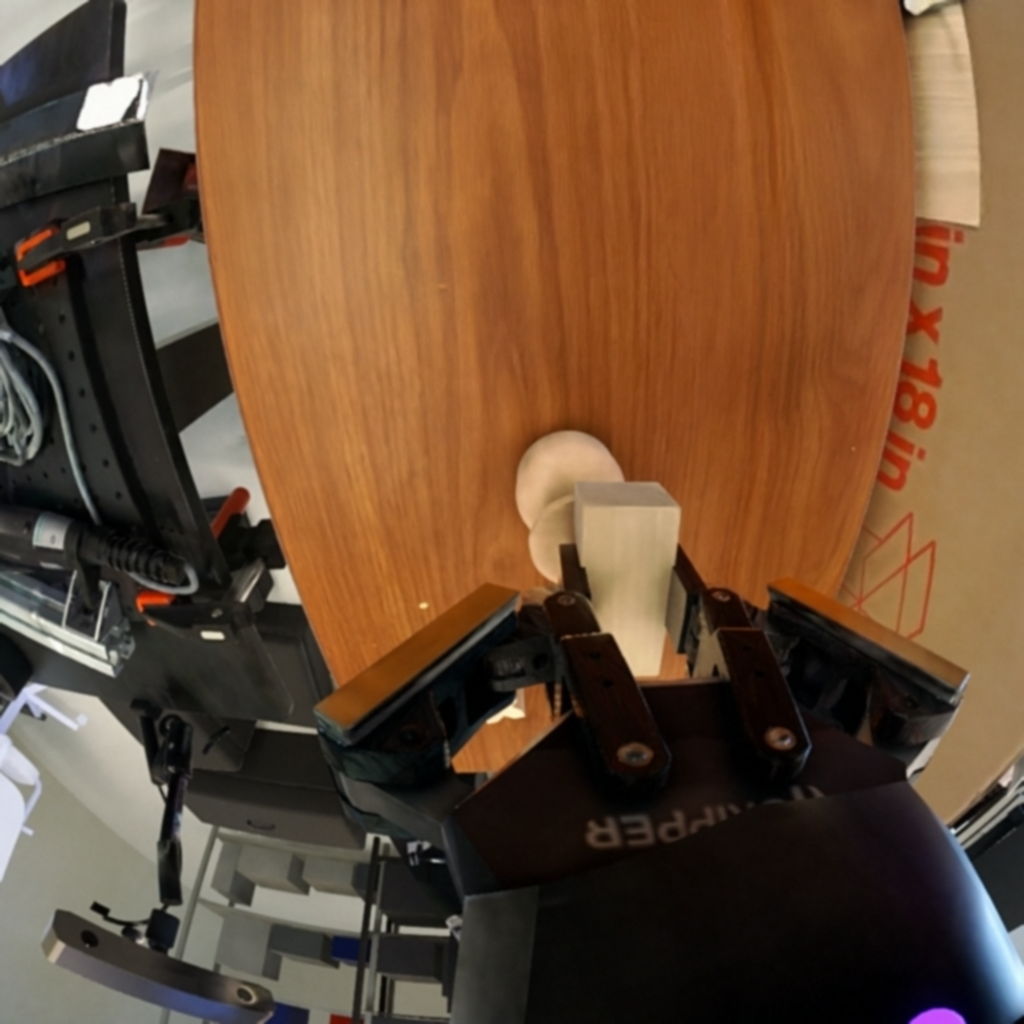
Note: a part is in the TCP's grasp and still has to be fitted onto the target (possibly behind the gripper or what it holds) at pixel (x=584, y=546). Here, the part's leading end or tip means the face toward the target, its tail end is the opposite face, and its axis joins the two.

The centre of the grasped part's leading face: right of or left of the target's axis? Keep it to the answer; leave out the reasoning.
Right

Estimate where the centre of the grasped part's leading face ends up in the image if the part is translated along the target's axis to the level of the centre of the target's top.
[608, 549]

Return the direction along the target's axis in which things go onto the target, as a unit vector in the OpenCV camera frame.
[-0.02, -0.51, 0.86]

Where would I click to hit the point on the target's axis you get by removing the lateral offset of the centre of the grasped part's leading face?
[587, 558]

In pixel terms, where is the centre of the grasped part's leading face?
[612, 562]

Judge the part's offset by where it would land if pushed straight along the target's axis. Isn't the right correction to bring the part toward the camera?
Yes

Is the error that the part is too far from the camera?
Yes

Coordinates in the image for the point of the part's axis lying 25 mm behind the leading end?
[622, 594]

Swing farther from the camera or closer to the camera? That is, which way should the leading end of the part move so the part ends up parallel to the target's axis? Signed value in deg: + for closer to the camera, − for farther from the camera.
+13

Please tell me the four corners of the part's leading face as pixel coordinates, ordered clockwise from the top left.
[575, 480], [658, 481], [643, 632], [569, 633]

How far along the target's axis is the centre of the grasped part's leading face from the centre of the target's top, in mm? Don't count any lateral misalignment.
7.9 mm
